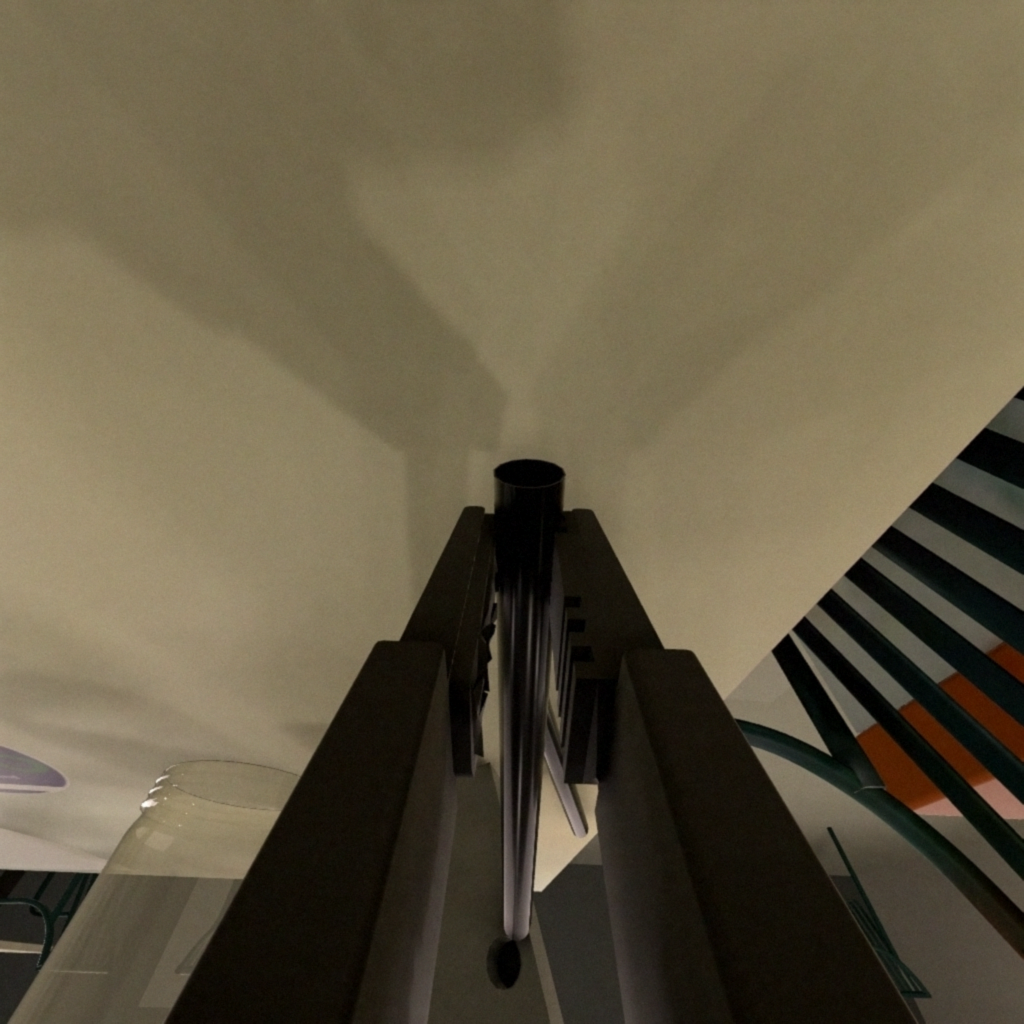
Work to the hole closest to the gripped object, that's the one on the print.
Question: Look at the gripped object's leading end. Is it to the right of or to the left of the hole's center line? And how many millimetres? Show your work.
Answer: Leading end at (516, 920), hole at (503, 961)
Gap along the axis ≈ 1.8 mm
Pushed straight in, it lands at (517, 920)
Its miss has a component of 14.3 px to the right
Scale that way ≈ 2.45 px/mm
Offset = 14.3 / 2.45 = 5.8 mm
Answer: Right, 5.8 mm
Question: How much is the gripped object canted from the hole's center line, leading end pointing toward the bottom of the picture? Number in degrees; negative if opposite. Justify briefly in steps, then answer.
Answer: Leading end at (516, 920)
50 mm back along its center line: (518, 868)
If it were straight, that would be at (486, 902)
The difference has a component of 34.3 px toward the top of the picture
At about 4.08 px/mm, that's 34.3 / 4.08 = 8.4 mm
Its tail end leans asin(8.4 / 50) = 10° that way, so its leading end points toward the bottom of the picture
Answer: +10
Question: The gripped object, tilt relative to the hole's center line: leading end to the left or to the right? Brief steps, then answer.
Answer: Leading end at (516, 920)
50 mm back along its center line: (518, 868)
If it were straight, that would be at (486, 902)
The difference has a component of 30.1 px to the right
At about 2.9 px/mm, that's 30.1 / 2.9 = 10.4 mm
Its tail end leans asin(10.4 / 50) = 12° that way, so its leading end points to the left
Answer: Left
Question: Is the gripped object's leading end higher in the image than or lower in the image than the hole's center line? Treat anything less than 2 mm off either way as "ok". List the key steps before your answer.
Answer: Leading end at (516, 920), hole at (503, 961)
Gap along the axis ≈ 1.8 mm
Pushed straight in, it lands at (517, 920)
Its miss has a component of 40.8 px toward the top of the picture
Scale that way ≈ 3.71 px/mm
Offset = 40.8 / 3.71 = 11.0 mm
Answer: Higher
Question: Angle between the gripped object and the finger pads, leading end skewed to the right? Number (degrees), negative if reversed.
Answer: 0
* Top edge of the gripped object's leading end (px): (516, 900)
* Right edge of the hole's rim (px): (521, 961)
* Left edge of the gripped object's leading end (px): (502, 919)
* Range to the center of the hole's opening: 23.2 cm
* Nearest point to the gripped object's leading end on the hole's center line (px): (502, 961)
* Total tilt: 15°
